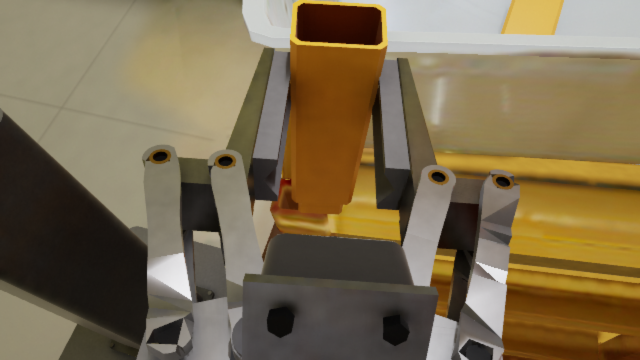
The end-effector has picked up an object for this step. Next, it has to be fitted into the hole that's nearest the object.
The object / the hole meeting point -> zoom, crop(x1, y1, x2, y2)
crop(200, 80, 380, 260)
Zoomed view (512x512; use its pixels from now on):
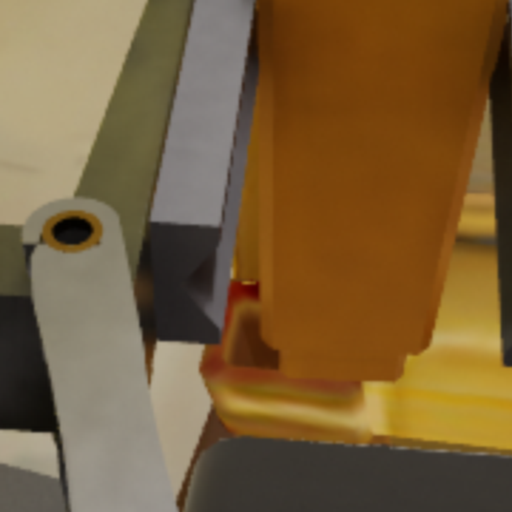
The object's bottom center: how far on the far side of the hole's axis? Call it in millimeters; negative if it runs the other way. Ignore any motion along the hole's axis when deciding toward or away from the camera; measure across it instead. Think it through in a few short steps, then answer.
Bottom at x=342, y=346, hole at x=288, y=336
Gap along the axis ≈ 4.9 mm
Pushed straight in, it lands at x=344, y=356
Its miss has a component of 32.6 px towards the camera
Scale that way ≈ 4.07 px/mm
Offset = 32.6 / 4.07 = 8.0 mm
Final answer: -8.0
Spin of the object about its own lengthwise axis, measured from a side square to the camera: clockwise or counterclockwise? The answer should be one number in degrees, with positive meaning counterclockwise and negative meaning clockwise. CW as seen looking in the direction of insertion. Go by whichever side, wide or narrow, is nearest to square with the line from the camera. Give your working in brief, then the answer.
Across its bottom, its midline runs from x=281, y=343 to x=402, y=349
Square to the camera, that would run from x=281, y=339 to x=402, y=352
So it's rolled about 4° counterclockwise
Final answer: 4
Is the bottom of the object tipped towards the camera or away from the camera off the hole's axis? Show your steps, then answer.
Bottom at x=342, y=346
50 mm back along its center line: x=355, y=224
If it were straight, that would be at x=317, y=222
The difference has a component of 9.2 px towards the camera
At about 4.65 px/mm, that's 9.2 / 4.65 = 2.0 mm
Its upper end leans asin(2.0 / 50) = 2° that way, so its bottom points away from the camera
Final answer: Away
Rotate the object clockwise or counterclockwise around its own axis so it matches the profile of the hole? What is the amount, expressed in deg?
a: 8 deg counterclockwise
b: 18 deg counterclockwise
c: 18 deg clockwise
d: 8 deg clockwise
d
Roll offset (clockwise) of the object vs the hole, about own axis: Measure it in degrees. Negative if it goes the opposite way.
-8
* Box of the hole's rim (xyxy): [219, 295, 355, 378]
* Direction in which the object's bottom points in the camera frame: [-0.05, 0.48, 0.87]
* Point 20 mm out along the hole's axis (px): x=276, y=291
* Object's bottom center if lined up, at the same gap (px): x=285, y=325
